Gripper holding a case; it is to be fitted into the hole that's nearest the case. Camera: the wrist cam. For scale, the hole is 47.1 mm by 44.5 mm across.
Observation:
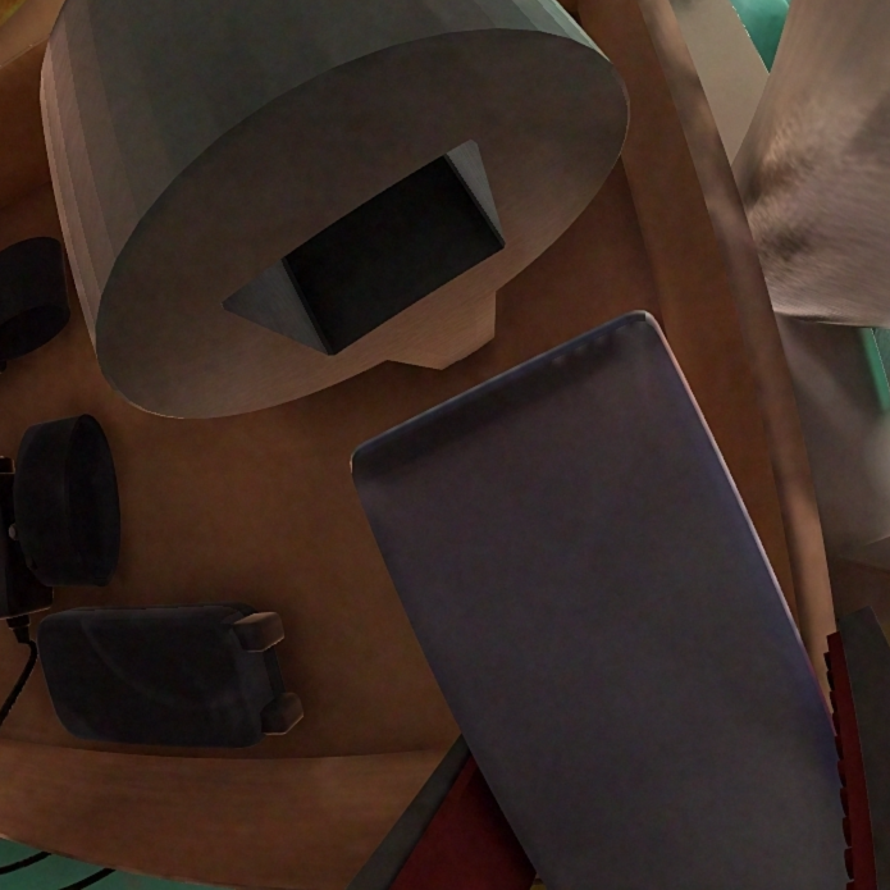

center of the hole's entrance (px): (386, 268)
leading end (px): (526, 399)
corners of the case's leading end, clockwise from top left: (340, 450), (644, 299), (655, 365), (457, 458)
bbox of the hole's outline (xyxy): [217, 136, 506, 357]
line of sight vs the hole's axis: 66°
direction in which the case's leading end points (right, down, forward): [-0.40, -0.90, 0.19]
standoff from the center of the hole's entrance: 33 mm
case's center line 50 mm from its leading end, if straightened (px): (689, 659)
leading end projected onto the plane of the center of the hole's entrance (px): (424, 233)
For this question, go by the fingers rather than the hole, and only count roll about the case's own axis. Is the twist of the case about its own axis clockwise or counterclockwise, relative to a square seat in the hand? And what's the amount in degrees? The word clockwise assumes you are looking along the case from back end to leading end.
clockwise, 14°
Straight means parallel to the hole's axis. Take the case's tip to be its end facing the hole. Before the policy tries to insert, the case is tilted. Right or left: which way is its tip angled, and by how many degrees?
Right, 8 degrees
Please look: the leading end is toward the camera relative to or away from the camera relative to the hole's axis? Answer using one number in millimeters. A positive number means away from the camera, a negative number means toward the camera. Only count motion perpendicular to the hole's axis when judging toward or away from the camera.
-4
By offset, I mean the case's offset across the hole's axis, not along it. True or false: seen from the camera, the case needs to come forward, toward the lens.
False
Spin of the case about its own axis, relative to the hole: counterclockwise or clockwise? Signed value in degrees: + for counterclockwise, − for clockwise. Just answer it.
+8
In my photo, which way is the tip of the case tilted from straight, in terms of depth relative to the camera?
Away from the camera
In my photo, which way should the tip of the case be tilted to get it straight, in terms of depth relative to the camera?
Toward the camera
